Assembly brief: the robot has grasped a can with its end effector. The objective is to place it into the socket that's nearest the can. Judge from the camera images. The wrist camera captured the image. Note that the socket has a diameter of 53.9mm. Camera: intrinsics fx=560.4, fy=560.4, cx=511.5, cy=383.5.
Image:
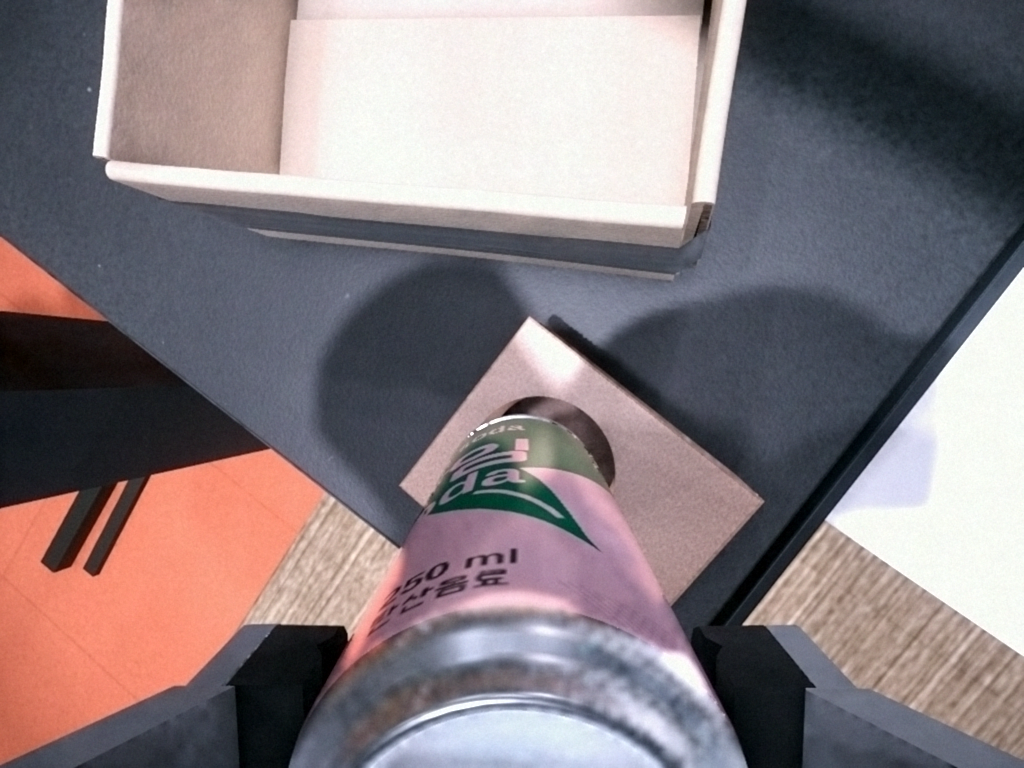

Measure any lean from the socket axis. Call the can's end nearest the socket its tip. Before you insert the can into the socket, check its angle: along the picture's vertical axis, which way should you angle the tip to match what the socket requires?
Down
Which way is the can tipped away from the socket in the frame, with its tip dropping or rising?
rising
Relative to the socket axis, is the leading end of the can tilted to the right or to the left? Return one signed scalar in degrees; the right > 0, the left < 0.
-10
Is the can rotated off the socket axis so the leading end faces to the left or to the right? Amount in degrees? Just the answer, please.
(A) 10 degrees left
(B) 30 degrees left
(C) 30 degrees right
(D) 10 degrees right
A
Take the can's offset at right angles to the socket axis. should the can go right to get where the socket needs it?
yes
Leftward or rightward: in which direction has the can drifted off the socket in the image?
Leftward
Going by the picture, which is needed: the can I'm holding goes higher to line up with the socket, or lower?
higher
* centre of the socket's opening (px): (538, 471)
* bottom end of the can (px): (521, 490)
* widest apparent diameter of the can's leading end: 155 px
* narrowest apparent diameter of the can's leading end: 150 px
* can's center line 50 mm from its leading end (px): (521, 549)
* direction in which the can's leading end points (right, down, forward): [0.02, -0.11, 0.99]
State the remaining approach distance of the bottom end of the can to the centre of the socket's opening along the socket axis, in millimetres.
Hard to tell when looking along the axis: probably 1 to 22 mm. A look from the side would help.
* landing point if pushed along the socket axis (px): (528, 482)
